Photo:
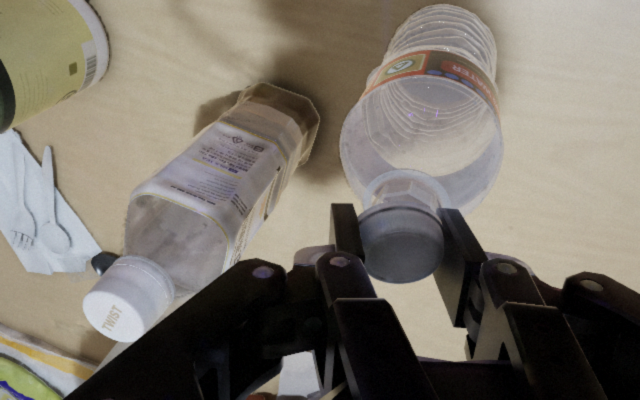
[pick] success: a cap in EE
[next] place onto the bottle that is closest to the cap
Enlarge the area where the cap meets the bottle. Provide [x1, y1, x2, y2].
[310, 140, 480, 310]
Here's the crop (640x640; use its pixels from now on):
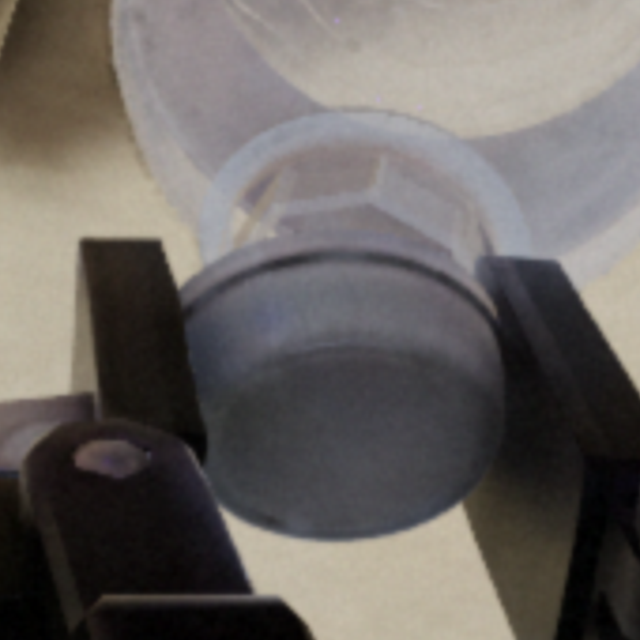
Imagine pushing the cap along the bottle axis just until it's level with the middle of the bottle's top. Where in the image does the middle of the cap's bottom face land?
[339, 283]
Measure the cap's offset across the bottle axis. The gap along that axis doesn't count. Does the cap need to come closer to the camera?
No.
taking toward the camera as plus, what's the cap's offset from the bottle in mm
+2 mm
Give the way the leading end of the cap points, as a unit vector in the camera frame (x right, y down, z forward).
[0.01, -0.63, 0.78]
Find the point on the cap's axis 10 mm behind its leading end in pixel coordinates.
[336, 434]
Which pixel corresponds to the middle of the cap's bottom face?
[323, 350]
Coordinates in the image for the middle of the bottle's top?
[352, 303]
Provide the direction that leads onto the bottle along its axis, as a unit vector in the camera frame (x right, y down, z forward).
[0.27, -0.52, 0.81]
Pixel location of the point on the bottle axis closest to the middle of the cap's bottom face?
[336, 371]
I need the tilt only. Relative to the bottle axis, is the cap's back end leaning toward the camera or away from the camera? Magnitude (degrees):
Away, 5 deg
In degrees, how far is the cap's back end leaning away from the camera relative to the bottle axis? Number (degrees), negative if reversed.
5
